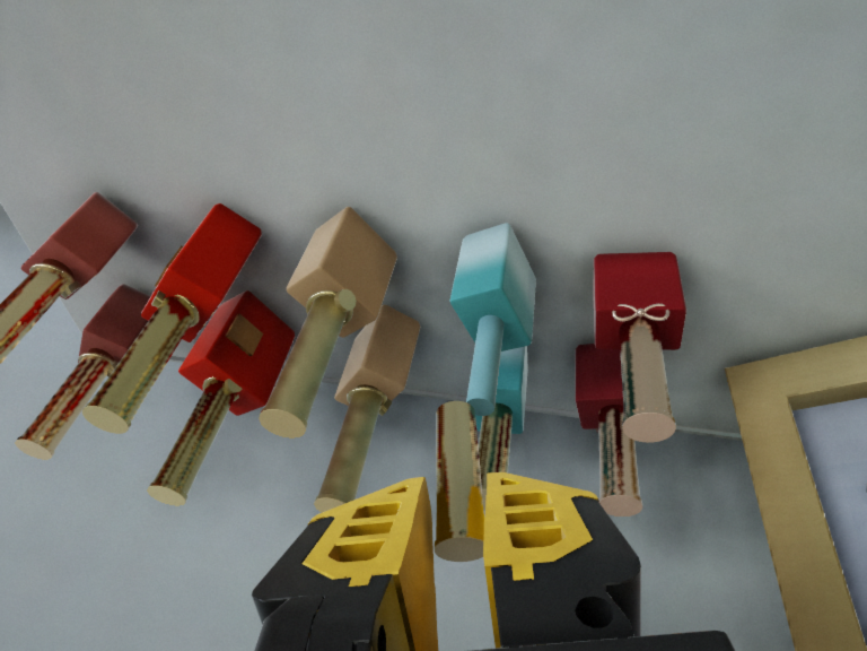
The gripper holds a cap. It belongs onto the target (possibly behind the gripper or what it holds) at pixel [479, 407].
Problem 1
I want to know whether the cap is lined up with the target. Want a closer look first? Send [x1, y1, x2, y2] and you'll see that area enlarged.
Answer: [400, 390, 530, 520]
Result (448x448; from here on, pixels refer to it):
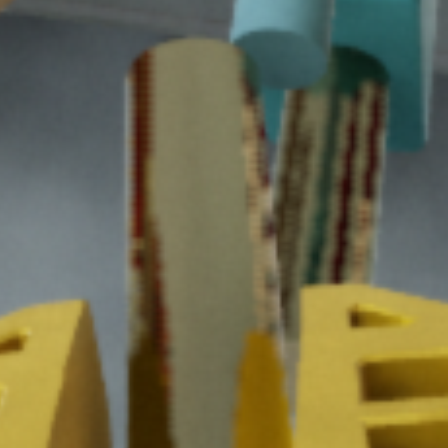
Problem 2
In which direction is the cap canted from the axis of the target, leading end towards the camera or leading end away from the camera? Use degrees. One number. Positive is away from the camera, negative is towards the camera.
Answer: 2
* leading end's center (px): (193, 79)
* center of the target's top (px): (277, 59)
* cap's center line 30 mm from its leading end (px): (206, 376)
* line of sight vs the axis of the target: 54°
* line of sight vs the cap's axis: 53°
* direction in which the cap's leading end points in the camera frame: [-0.01, -0.71, 0.71]
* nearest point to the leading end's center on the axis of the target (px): (273, 87)
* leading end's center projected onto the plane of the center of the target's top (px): (198, 52)
